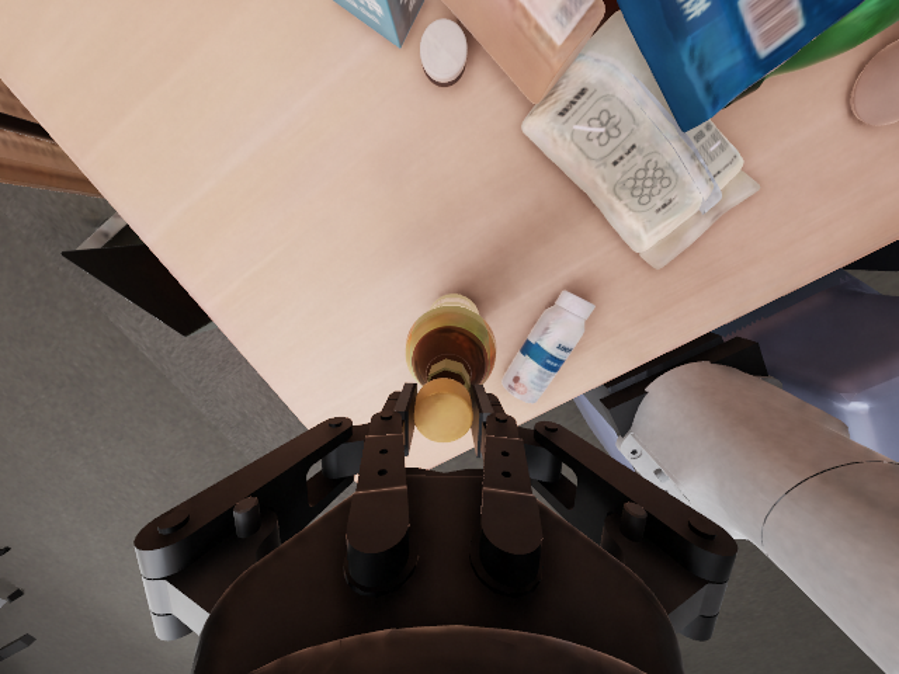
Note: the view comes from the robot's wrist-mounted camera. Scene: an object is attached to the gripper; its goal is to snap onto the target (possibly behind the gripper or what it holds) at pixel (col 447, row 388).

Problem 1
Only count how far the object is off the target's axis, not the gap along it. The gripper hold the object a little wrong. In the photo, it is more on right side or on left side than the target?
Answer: Left side
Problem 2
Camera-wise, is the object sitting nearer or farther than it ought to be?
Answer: farther
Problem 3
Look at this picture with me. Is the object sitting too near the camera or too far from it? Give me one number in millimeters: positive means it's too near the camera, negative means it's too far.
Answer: -7.7 mm
